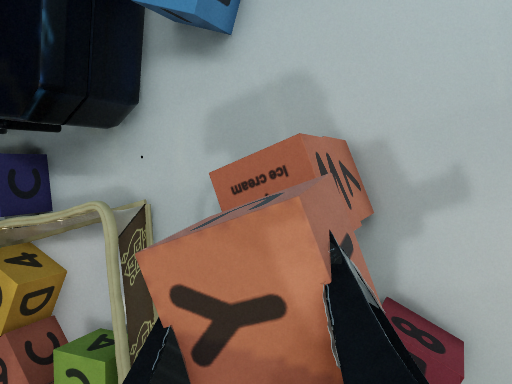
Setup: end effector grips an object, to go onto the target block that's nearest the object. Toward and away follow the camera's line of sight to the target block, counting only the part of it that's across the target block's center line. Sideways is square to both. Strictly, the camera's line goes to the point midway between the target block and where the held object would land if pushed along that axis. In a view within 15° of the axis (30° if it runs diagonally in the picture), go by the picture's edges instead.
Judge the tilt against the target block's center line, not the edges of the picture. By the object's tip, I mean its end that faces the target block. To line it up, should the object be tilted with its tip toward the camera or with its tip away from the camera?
Tilt it 3° with its tip toward the camera.
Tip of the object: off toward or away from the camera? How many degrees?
Away, 3°
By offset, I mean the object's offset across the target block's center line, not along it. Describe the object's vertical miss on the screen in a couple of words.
Too far down
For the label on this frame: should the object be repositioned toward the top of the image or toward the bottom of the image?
Top
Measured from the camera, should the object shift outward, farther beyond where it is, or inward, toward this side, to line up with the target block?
Outward
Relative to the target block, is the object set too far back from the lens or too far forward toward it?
Too far forward toward the lens, 16.0 mm.
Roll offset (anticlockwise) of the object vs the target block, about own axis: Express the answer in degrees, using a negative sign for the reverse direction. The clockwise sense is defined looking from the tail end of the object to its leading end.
-1
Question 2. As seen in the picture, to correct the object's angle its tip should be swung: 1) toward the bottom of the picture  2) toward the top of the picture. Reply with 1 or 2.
1
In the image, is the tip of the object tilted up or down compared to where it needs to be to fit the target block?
up
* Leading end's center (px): (291, 260)
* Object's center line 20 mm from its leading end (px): (275, 278)
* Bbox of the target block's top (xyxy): [207, 131, 340, 272]
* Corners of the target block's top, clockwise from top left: (207, 172), (300, 131), (340, 240), (241, 272)
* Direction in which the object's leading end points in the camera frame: [0.31, -0.15, 0.94]
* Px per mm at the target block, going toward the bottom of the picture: 2.2
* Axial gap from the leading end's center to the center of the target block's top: 3.75 cm
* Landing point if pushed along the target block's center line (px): (320, 243)
